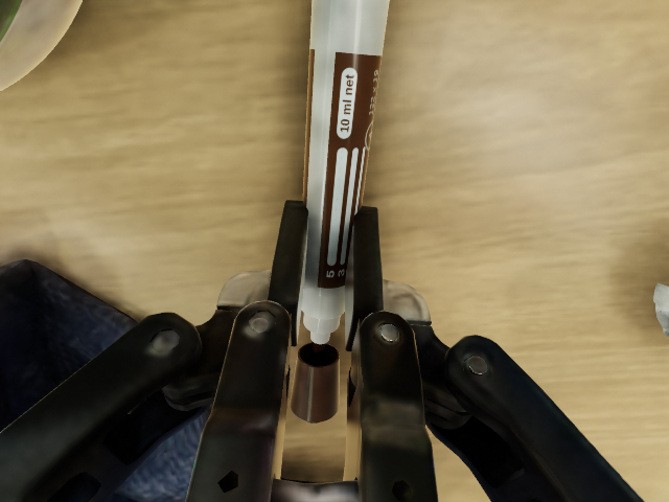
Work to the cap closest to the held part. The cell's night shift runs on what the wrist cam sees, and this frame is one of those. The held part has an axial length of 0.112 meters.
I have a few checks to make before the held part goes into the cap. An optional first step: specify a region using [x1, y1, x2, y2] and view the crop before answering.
[280, 270, 410, 400]
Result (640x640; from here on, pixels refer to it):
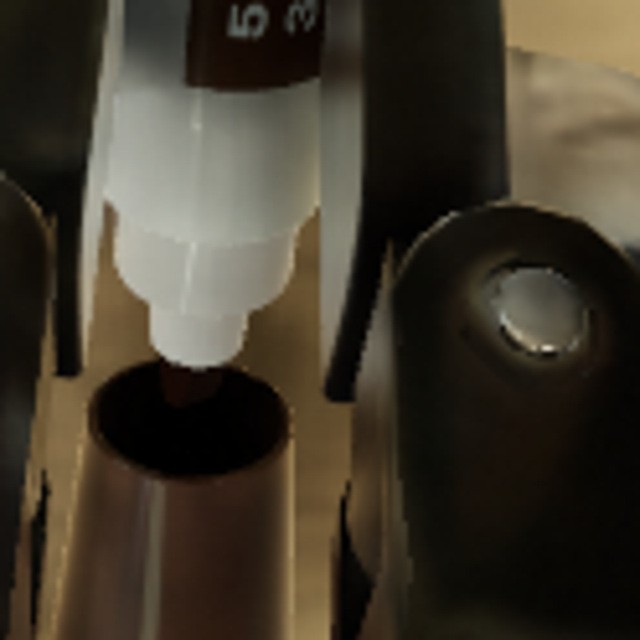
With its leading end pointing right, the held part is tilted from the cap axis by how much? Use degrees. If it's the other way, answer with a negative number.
0
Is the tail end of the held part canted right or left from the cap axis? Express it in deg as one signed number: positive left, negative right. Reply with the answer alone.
0
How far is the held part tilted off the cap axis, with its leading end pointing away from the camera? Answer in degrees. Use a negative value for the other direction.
6
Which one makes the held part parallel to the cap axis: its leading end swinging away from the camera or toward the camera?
Toward
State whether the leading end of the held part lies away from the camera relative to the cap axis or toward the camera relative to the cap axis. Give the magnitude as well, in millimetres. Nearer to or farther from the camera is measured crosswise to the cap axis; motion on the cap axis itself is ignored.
Toward, 0.4 mm
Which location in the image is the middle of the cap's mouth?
[189, 415]
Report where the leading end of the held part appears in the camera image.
[194, 404]
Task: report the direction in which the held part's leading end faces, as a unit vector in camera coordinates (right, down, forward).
[-0.09, 0.88, 0.46]
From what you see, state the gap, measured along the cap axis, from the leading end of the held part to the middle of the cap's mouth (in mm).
1.4 mm
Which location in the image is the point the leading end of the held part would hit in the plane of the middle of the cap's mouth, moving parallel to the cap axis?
[193, 419]
